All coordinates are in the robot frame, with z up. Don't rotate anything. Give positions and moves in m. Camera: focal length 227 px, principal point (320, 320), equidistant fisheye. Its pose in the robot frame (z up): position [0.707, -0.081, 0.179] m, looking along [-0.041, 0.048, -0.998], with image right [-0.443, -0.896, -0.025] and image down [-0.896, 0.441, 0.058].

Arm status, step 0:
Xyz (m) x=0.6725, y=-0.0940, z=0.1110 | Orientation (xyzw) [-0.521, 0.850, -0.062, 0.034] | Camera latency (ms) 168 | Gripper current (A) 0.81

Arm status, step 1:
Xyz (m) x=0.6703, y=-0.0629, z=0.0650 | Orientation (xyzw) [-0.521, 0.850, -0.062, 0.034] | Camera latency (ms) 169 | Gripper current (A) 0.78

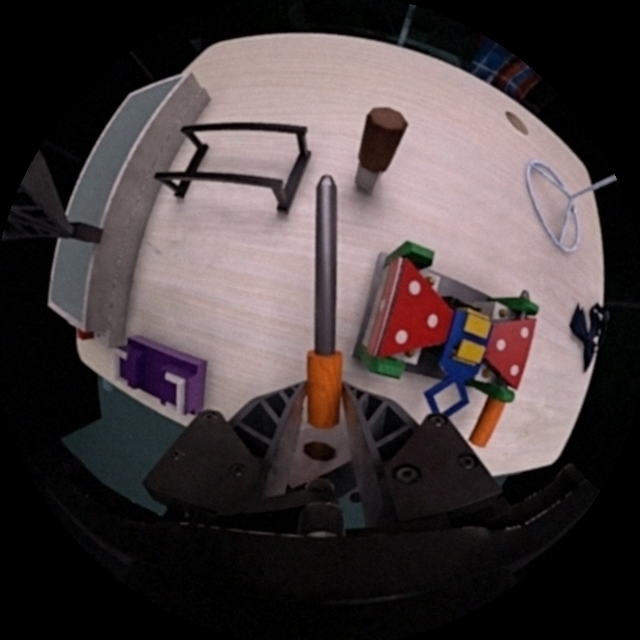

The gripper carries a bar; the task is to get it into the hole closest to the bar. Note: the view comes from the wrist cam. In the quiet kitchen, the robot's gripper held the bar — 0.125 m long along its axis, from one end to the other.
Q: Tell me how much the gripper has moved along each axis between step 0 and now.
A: x=-0.0022, y=0.0311, z=-0.0460
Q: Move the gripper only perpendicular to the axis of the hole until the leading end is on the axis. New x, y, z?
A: x=0.6692, y=-0.0644, z=0.0675
